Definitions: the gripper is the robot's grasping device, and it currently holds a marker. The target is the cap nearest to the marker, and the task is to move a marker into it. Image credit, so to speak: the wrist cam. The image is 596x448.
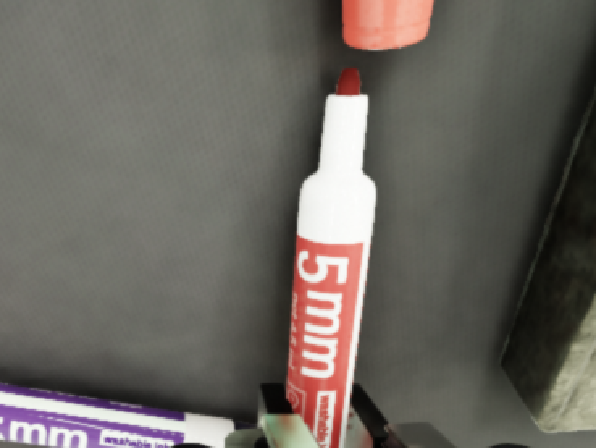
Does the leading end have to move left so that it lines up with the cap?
no
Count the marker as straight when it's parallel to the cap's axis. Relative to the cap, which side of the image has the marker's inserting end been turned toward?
Right
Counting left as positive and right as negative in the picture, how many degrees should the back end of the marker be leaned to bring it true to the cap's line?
-2.9°
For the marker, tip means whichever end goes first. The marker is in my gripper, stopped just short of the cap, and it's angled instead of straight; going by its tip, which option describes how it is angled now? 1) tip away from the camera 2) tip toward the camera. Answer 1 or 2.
1
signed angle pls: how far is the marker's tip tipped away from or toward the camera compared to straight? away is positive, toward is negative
+14.3°
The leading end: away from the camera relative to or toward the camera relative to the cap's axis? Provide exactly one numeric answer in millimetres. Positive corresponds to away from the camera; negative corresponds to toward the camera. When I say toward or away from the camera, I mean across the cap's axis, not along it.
4
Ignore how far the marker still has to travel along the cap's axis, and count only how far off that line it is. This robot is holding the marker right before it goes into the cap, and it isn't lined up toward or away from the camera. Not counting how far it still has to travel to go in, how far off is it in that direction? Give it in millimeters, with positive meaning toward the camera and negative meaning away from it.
-4 mm
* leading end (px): [350, 68]
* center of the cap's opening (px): [384, 38]
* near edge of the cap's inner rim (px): [384, 48]
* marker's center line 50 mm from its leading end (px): [328, 291]
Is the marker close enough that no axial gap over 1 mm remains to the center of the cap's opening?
no
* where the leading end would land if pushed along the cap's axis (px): [351, 34]
